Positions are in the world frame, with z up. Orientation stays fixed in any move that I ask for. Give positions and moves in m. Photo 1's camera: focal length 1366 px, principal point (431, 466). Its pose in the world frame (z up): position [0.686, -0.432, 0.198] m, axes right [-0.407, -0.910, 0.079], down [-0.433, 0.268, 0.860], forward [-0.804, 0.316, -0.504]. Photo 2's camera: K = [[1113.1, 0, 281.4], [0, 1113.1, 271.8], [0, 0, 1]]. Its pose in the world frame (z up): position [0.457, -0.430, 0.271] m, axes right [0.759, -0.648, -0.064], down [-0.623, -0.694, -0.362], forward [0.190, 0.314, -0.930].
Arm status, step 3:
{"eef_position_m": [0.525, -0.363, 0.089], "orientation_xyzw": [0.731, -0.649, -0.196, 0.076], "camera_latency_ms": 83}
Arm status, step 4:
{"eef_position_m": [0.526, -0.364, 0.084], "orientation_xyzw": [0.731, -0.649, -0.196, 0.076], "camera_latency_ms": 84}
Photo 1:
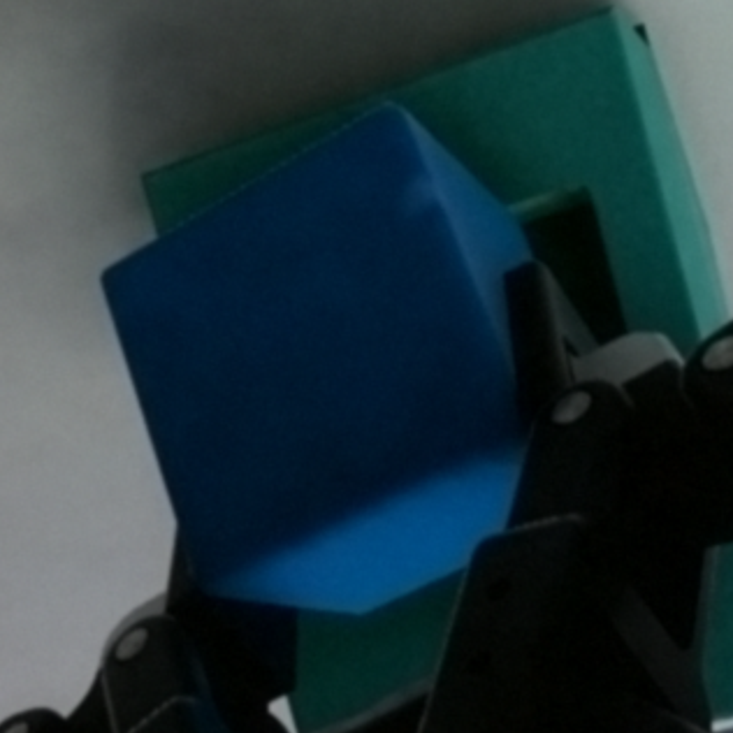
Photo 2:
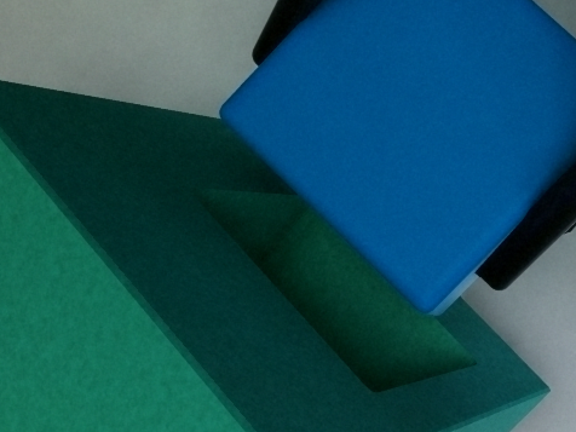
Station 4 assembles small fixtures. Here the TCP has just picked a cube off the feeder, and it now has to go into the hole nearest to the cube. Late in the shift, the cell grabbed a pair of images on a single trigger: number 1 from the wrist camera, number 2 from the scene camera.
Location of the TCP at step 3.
[0.525, -0.363, 0.089]
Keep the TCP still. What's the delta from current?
[0.000, 0.000, 0.000]
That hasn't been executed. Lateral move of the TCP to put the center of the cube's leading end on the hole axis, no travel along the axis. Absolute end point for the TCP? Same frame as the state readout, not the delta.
[0.528, -0.371, 0.080]
